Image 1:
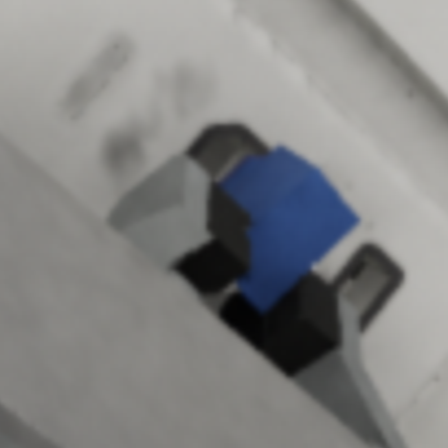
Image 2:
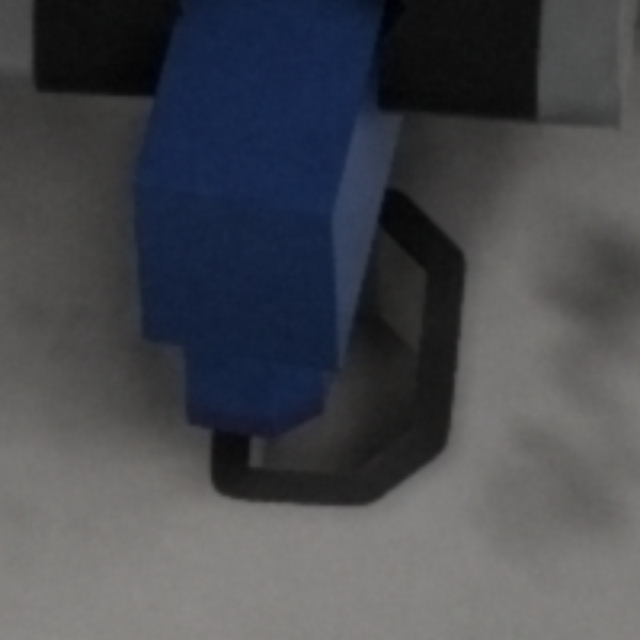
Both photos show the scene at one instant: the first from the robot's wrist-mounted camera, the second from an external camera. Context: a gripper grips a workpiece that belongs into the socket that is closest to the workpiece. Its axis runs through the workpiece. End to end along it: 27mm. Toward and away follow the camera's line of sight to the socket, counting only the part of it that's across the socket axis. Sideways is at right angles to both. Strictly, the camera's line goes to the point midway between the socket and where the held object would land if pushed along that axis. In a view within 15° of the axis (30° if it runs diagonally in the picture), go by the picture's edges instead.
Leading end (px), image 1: (233, 196)
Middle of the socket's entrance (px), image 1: (210, 183)
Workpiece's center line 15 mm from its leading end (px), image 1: (262, 220)
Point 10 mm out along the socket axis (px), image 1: (230, 194)
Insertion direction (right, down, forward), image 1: [-0.33, -0.21, 0.92]
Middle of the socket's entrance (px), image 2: (340, 342)
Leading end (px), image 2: (281, 318)
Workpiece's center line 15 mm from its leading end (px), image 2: (276, 175)
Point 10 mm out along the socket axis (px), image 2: (337, 256)
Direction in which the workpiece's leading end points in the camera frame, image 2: [0.01, 0.59, 0.81]
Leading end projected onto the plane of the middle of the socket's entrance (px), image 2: (282, 347)
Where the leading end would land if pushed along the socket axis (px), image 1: (226, 192)
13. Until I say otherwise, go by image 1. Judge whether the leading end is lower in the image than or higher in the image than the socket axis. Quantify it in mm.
0.1 mm lower
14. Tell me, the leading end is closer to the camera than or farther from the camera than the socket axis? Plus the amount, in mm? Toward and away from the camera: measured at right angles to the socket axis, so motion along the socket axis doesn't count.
3.5 mm farther
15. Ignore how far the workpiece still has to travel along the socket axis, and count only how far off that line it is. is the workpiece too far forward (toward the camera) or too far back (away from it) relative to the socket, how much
too far back, 3.5 mm
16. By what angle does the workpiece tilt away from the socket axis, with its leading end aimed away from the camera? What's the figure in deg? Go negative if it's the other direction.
0.3
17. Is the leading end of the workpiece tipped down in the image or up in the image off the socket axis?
Up
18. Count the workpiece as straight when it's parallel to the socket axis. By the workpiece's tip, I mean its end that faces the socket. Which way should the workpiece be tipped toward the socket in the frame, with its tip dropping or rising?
dropping
